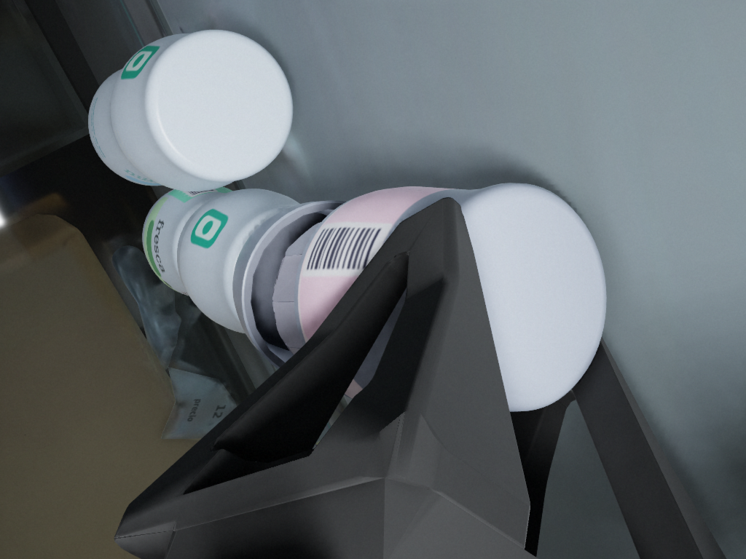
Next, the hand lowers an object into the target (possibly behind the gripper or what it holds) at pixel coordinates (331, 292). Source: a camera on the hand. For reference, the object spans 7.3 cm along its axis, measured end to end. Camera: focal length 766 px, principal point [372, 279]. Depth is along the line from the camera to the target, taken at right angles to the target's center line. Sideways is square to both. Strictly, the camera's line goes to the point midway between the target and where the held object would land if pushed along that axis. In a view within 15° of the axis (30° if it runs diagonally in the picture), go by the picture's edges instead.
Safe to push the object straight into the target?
No. Tilt the object's back end 11.2° toward the bottom of the picture and 3.0° nearer to the camera, pivoting on its leading end. Then push it straight in.
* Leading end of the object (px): [347, 299]
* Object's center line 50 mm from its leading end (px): [461, 297]
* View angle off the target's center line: 24.3°
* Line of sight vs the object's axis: 30.5°
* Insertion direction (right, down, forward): [-0.43, -0.14, 0.89]
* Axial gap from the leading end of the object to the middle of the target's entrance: 10.8 mm
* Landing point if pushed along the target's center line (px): [332, 293]
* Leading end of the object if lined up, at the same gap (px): [346, 298]
